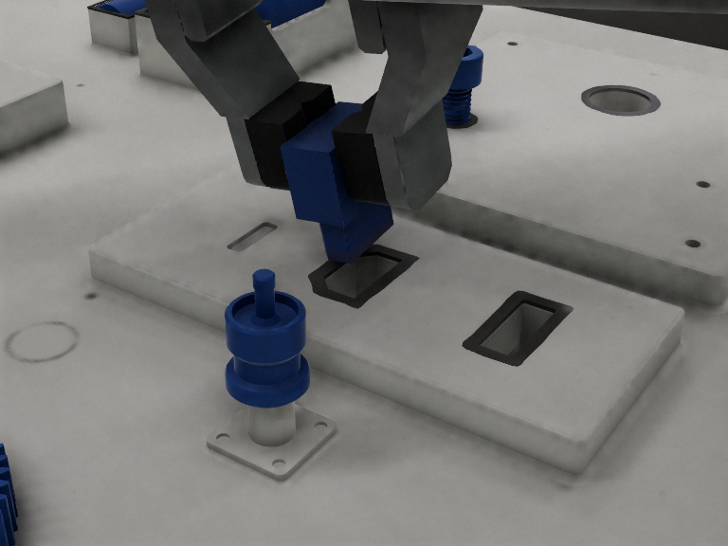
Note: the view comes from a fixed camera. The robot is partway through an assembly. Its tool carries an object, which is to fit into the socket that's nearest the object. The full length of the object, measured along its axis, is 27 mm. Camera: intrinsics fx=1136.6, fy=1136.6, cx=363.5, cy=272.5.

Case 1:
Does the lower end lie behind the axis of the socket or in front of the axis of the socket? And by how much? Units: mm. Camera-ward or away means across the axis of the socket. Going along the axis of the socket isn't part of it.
6 mm behind
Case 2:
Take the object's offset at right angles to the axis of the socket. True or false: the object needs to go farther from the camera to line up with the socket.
False
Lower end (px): (357, 240)
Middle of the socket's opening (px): (359, 271)
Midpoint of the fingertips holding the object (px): (350, 188)
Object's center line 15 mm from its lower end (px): (344, 178)
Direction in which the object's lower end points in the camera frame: [0.17, 0.84, 0.51]
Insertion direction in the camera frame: [-0.01, 0.85, 0.52]
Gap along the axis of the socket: 4 mm
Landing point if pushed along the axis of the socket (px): (357, 256)
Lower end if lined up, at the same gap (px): (359, 255)
